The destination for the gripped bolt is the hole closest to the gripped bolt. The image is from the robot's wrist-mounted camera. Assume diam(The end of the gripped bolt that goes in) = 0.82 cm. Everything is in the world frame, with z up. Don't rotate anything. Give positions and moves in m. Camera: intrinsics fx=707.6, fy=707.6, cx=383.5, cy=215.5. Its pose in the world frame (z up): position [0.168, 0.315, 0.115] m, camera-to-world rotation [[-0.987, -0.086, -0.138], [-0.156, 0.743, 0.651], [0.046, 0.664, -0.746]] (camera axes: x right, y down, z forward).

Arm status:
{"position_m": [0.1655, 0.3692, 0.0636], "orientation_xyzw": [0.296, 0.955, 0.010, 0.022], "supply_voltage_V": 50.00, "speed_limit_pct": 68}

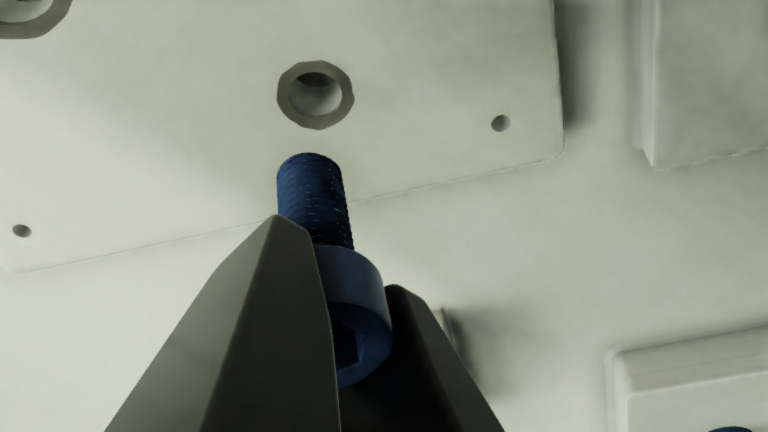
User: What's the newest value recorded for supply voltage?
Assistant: 50.00 V
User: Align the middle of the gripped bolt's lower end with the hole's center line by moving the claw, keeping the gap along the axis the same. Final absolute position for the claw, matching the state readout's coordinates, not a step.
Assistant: [0.1649, 0.3759, 0.0636]
